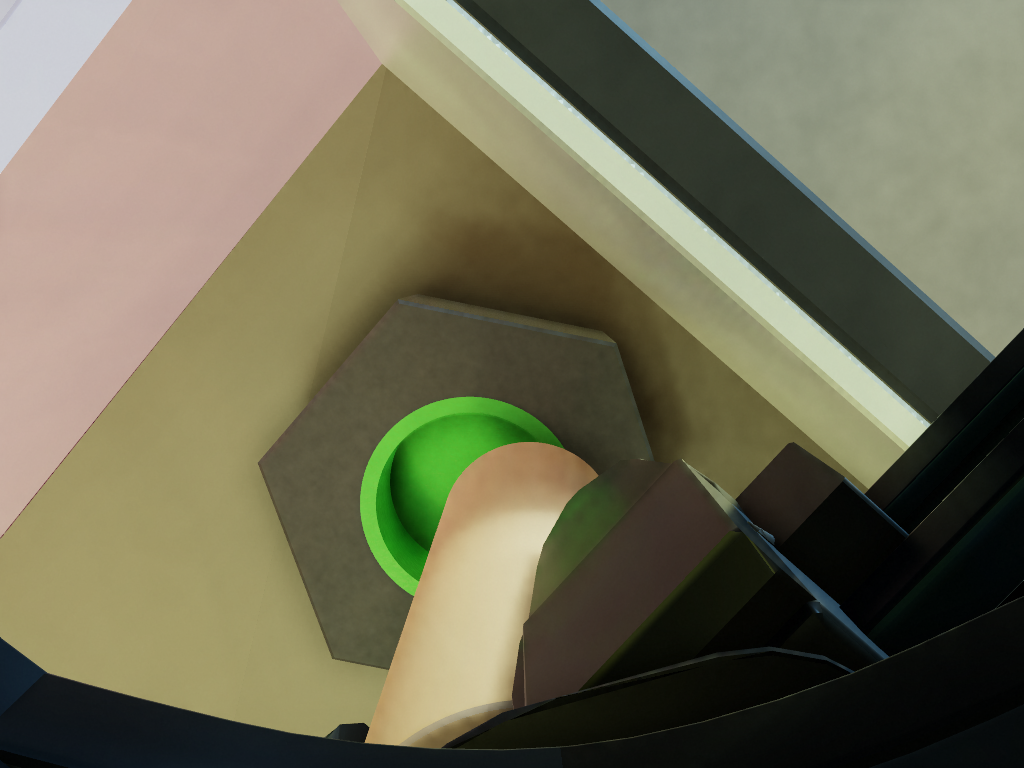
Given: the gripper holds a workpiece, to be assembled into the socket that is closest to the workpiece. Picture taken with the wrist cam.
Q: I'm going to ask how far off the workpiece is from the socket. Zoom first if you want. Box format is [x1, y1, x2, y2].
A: [200, 158, 810, 768]
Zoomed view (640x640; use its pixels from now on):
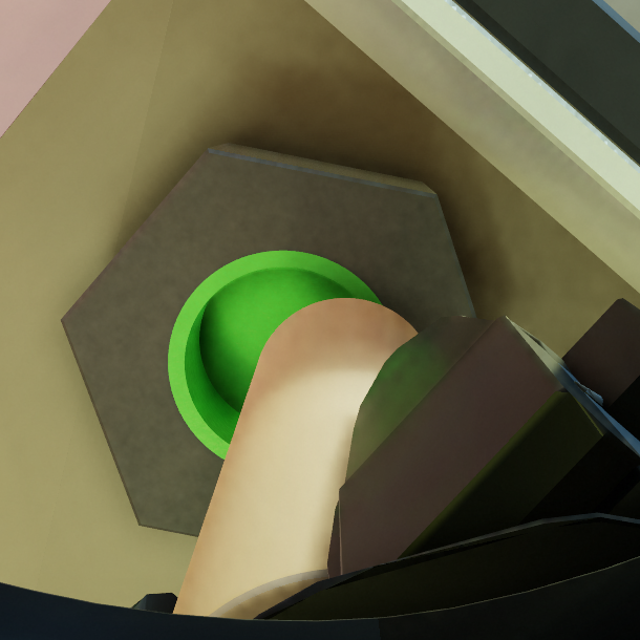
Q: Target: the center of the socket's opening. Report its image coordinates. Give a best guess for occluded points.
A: [283, 365]
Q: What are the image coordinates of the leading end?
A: [345, 387]
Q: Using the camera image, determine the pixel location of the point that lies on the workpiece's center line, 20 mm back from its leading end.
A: [345, 428]
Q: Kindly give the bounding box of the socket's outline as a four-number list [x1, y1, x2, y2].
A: [185, 267, 382, 460]
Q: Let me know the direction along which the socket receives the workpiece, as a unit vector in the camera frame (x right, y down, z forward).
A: [0.02, -0.13, 0.99]
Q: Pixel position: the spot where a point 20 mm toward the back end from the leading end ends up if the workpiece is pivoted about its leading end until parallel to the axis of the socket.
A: [345, 428]
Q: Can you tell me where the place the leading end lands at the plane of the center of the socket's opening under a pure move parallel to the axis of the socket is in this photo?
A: [345, 364]
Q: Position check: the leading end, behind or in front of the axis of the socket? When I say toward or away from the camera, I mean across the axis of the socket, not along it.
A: in front
